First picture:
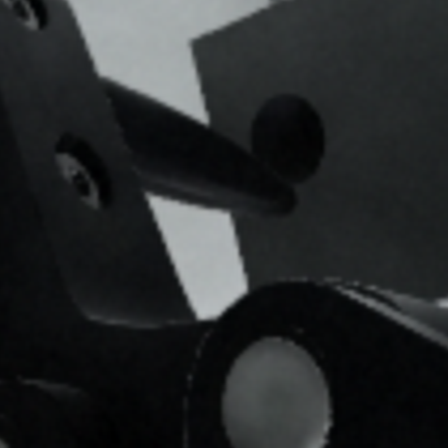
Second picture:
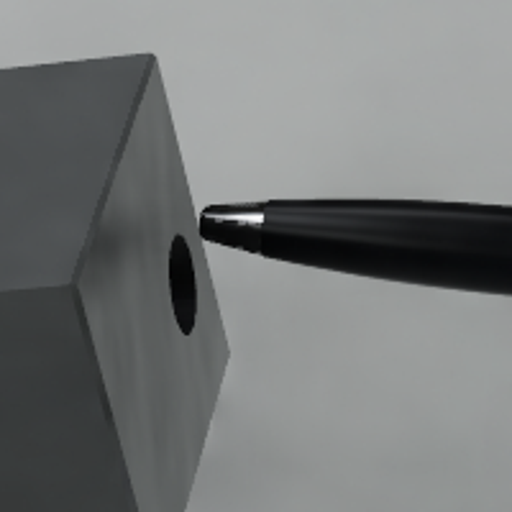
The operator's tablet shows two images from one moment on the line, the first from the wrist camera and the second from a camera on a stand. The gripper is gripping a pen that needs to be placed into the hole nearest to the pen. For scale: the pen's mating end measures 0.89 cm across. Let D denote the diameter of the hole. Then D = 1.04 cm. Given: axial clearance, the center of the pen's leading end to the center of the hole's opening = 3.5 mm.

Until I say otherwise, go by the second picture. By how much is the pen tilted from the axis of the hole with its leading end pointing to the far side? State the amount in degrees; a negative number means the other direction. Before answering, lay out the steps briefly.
If it were straight, the pen would be seen about 76° from end-on
It's seen about 76° from end-on
Its tail end leans 76 - 76 = 0°
Answer: 0

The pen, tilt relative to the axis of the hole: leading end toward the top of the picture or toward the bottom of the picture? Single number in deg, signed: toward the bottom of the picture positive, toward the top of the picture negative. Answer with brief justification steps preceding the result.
Leading end at [201, 222]
20 mm back along its center line: [396, 240]
If it were straight, that would be at [395, 203]
The difference has a component of 36.9 px toward the bottom of the picture
At about 10.06 px/mm, that's 36.9 / 10.06 = 3.7 mm
Its tail end leans asin(3.7 / 20) = 11° that way, so its leading end points toward the top of the picture
Answer: -11

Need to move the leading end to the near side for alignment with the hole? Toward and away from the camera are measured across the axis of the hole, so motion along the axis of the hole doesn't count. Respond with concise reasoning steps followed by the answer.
The second picture: leading end at [201, 222], hole at [182, 284]
The first picture: leading end at [285, 200], hole at [287, 139]
Let g be the gap along the axis, d the offset away from the second picture's camera, and s the offset downward in the second picture
s ≈ -6.1 mm
In the second picture it looks 2.4 mm out along the axis: 0.97 g + 0.26 d = 2.4
In the first picture it looks -0.1 mm out along the axis: 0.53 g + 0.83 d - 0.16 s = -0.1
Solving: g = 3.4 mm, d = -3.5 mm
Answer: no
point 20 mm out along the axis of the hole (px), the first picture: [187, 131]
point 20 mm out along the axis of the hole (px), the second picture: [374, 267]
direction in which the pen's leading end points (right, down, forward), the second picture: [-0.95, -0.10, 0.29]
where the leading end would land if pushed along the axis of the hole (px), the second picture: [168, 225]
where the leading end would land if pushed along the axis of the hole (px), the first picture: [301, 200]

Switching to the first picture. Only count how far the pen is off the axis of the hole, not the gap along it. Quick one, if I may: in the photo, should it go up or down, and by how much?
Up, 6.7 mm

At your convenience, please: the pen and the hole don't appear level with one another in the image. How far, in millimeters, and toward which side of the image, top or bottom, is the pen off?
Toward the bottom, 6.7 mm
